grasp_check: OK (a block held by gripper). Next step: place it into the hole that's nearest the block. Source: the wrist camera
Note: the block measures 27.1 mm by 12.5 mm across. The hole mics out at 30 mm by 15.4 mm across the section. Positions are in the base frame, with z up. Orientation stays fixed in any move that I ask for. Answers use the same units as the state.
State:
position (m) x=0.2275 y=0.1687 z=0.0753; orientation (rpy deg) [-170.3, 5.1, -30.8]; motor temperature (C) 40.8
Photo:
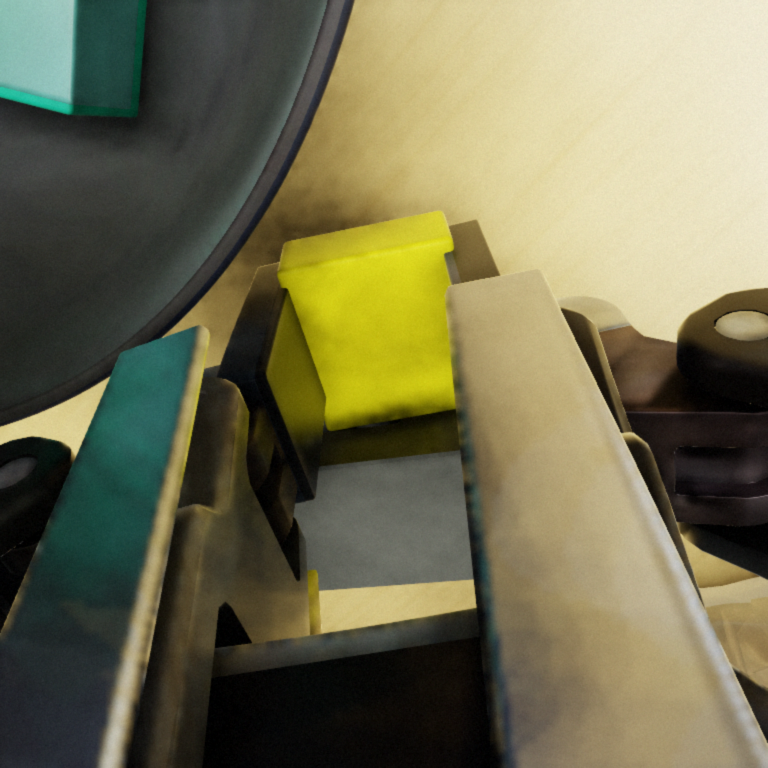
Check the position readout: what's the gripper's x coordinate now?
0.2275
